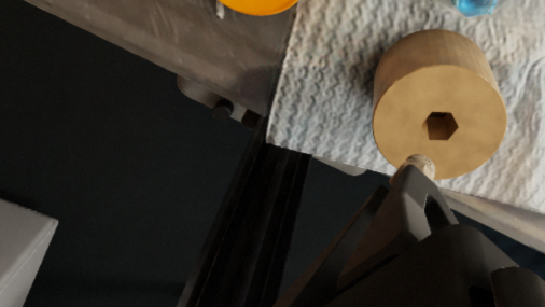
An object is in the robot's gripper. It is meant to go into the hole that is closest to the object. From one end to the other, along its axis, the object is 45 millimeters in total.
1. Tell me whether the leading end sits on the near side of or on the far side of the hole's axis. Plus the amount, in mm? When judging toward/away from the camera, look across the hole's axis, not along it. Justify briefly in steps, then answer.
Leading end at [419, 169], hole at [439, 126]
Gap along the axis ≈ 33.9 mm
Pushed straight in, it lands at [415, 124]
Its miss has a component of 4.8 px to the near side
Scale that way ≈ 1.83 px/mm
Offset = 4.8 / 1.83 = 2.6 mm
Final answer: near side, 2.6 mm
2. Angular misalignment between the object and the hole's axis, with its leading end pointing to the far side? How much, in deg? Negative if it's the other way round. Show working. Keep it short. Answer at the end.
Leading end at [419, 169]
10 mm back along its center line: [414, 178]
If it were straight, that would be at [420, 185]
The difference has a component of 6.3 px to the near side
At about 2.07 px/mm, that's 6.3 / 2.07 = 3.0 mm
Its rear end leans asin(3.0 / 10) = 17° that way, so its leading end points to the far side
Final answer: 17
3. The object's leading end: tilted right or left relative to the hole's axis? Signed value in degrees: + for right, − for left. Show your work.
Leading end at [419, 169]
10 mm back along its center line: [414, 178]
If it were straight, that would be at [420, 185]
The difference has a component of 5.6 px left
At about 2.6 px/mm, that's 5.6 / 2.6 = 2.2 mm
Its rear end leans asin(2.2 / 10) = 13° that way, so its leading end points right
Final answer: 13
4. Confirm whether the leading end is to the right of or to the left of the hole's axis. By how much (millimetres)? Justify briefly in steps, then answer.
Leading end at [419, 169], hole at [439, 126]
Gap along the axis ≈ 33.9 mm
Pushed straight in, it lands at [415, 124]
Its miss has a component of 23.9 px left
Scale that way ≈ 2.16 px/mm
Offset = 23.9 / 2.16 = 11.1 mm
Final answer: left, 11.1 mm
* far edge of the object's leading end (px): [420, 185]
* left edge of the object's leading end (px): [403, 170]
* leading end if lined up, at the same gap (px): [447, 171]
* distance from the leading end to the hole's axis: 11.3 mm
